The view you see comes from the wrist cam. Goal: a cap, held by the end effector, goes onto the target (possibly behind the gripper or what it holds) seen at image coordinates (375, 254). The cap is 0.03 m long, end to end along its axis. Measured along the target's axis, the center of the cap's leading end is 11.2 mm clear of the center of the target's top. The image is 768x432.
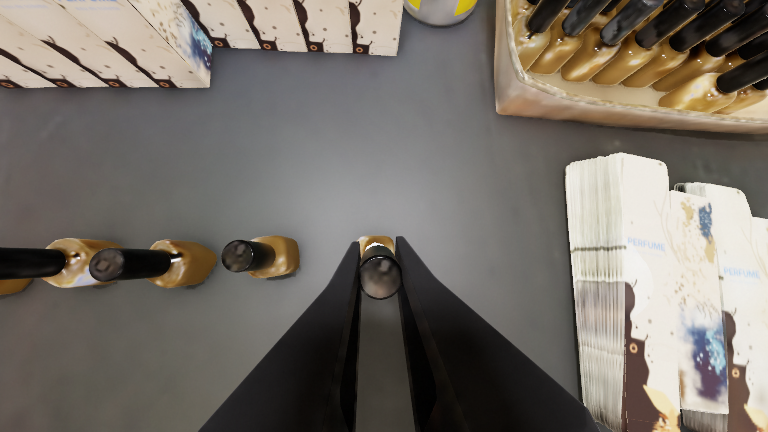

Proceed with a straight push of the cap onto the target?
Not yet. Tilt the cap's rear end 10° toward the top of the picture, pivoting on its leading end. Move the cap 0.9 mm to the left and 3.6 mm toward the top of the picture. Then slide it straight on.
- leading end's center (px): (378, 261)
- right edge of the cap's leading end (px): (395, 261)
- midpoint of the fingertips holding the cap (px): (377, 249)
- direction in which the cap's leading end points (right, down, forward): [-0.05, -0.01, 1.00]
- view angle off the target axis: 1°
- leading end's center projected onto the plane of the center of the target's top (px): (377, 261)
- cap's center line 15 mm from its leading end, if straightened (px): (379, 262)
